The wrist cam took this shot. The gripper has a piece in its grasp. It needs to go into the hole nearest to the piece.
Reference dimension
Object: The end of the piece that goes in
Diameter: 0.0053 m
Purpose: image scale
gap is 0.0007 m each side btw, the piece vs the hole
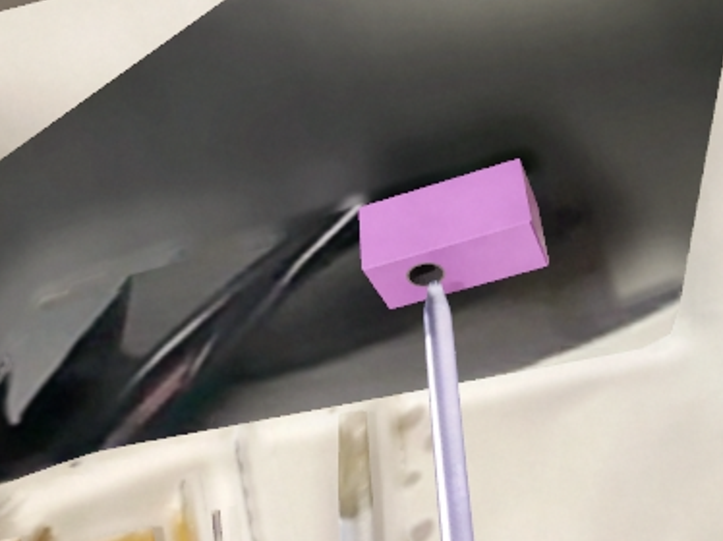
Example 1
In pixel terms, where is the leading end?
(434, 283)
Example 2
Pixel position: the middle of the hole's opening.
(425, 274)
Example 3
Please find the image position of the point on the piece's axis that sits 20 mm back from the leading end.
(442, 374)
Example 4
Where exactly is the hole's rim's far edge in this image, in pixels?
(426, 285)
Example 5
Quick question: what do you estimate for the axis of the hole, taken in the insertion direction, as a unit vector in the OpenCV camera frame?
[-0.08, -0.82, 0.56]
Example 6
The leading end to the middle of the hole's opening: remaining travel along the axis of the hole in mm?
4 mm
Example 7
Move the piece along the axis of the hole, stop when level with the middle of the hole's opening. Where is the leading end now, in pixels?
(433, 267)
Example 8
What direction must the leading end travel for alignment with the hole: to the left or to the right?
left
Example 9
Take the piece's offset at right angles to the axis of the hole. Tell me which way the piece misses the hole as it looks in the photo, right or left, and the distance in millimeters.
Right, 2 millimeters
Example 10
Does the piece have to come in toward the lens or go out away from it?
out
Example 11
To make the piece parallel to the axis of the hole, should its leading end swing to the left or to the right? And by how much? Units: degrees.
1 degree left
